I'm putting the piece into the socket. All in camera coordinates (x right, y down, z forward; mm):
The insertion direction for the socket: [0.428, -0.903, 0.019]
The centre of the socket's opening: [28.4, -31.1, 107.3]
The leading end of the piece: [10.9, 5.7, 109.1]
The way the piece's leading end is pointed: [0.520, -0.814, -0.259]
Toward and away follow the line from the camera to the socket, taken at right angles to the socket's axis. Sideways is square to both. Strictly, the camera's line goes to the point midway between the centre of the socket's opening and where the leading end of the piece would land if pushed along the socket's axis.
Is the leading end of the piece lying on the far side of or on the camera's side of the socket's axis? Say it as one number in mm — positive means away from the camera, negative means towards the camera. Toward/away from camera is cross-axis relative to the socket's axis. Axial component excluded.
2.6
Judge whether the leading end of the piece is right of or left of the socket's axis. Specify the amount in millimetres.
0.4 mm left
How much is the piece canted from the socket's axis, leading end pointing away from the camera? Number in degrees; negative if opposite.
-15
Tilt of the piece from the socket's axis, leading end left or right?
right
